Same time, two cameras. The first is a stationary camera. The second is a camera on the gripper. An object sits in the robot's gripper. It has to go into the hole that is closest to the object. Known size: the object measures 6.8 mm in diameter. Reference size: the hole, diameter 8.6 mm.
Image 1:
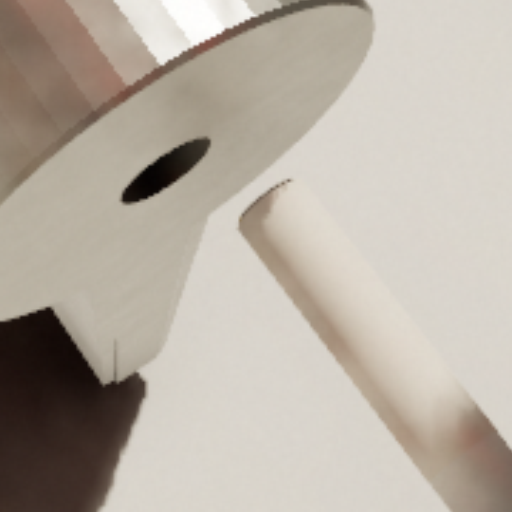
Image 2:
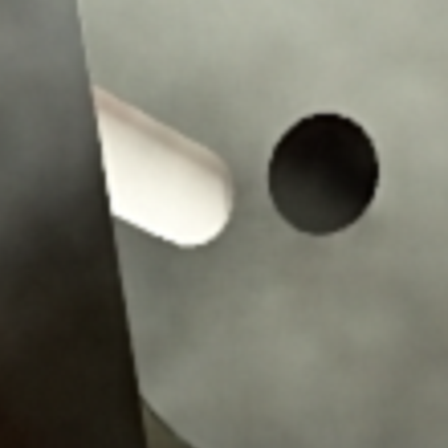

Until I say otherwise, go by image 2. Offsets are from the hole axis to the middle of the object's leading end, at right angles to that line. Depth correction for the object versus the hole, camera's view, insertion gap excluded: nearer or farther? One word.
nearer

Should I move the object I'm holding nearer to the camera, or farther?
I should move it nearer.

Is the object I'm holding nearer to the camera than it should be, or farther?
It's farther than it should be.

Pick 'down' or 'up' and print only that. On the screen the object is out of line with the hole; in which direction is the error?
down
